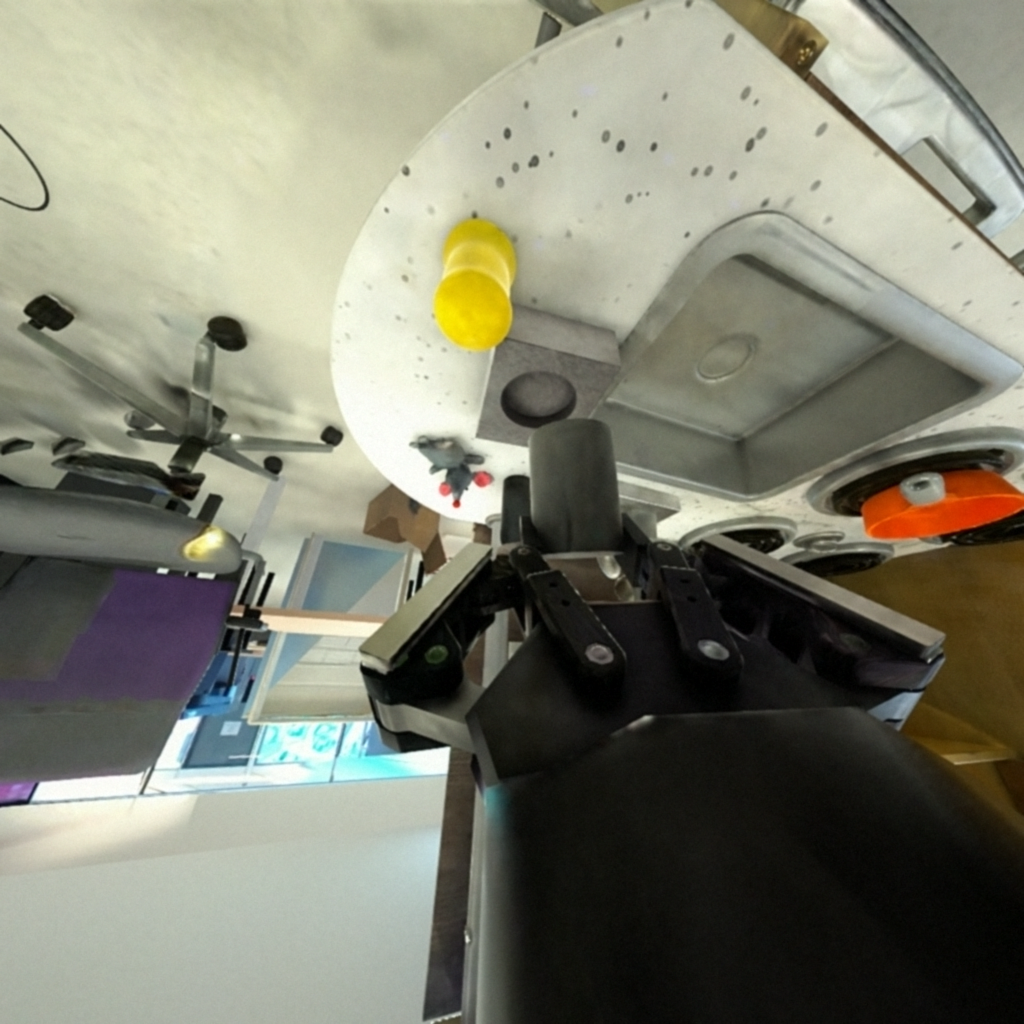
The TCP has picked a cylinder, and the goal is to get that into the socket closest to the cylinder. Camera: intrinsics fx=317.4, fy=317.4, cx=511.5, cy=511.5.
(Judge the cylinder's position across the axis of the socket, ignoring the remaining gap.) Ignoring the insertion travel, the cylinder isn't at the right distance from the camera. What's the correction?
Move it farther from the camera.
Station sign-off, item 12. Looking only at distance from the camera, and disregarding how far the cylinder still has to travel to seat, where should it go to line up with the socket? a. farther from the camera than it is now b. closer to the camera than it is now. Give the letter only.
a
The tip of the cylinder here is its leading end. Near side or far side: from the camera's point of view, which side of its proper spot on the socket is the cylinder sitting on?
Near side
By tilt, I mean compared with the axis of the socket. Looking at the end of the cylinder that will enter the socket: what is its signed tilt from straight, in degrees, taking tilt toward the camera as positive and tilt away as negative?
15°
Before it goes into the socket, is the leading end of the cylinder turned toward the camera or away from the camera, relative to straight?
toward
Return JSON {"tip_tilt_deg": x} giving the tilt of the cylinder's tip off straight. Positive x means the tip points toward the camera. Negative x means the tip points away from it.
{"tip_tilt_deg": 15}
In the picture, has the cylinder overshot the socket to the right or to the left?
It has overshot to the right.
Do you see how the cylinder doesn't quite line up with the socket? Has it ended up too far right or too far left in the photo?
It's ended up too far right.
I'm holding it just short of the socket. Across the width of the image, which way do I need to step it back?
To the left.
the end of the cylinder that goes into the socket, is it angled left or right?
left
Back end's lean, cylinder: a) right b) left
a
